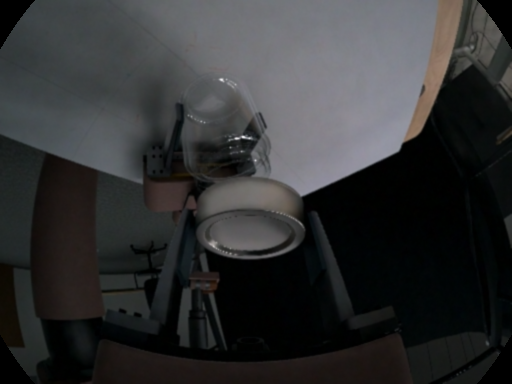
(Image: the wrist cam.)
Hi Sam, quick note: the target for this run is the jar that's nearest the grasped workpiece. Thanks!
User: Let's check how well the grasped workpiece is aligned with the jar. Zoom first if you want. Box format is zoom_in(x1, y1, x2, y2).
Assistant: zoom_in(140, 100, 320, 280)
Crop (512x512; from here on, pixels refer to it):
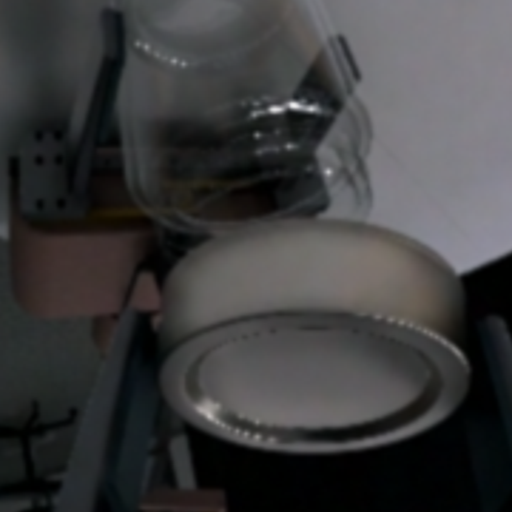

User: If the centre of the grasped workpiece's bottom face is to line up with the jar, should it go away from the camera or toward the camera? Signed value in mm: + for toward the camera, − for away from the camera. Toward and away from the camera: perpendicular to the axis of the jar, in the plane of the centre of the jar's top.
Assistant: -11.4

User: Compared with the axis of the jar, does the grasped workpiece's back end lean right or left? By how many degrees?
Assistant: 13° left

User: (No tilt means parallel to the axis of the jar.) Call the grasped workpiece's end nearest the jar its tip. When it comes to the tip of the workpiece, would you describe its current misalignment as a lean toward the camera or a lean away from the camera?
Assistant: Away

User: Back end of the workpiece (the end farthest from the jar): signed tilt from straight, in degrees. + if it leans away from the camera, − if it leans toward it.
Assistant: -18°

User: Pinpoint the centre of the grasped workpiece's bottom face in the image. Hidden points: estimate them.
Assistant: (313, 321)

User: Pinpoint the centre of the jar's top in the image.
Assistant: (269, 231)

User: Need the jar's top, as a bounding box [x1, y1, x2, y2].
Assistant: [162, 168, 373, 278]

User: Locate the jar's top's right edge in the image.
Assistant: (374, 203)

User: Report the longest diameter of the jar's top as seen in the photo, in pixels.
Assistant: 217

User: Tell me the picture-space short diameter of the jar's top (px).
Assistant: 98

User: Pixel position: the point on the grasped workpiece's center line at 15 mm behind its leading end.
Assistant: (313, 376)

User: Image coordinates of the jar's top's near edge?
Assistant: (253, 176)

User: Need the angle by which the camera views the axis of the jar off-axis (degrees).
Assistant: 64

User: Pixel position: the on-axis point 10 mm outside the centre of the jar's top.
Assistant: (278, 263)

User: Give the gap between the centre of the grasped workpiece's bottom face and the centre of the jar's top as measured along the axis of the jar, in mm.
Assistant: 31.8

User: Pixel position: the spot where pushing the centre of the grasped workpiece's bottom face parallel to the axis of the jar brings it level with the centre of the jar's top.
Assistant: (281, 208)

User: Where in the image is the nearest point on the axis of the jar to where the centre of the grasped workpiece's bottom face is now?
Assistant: (298, 338)
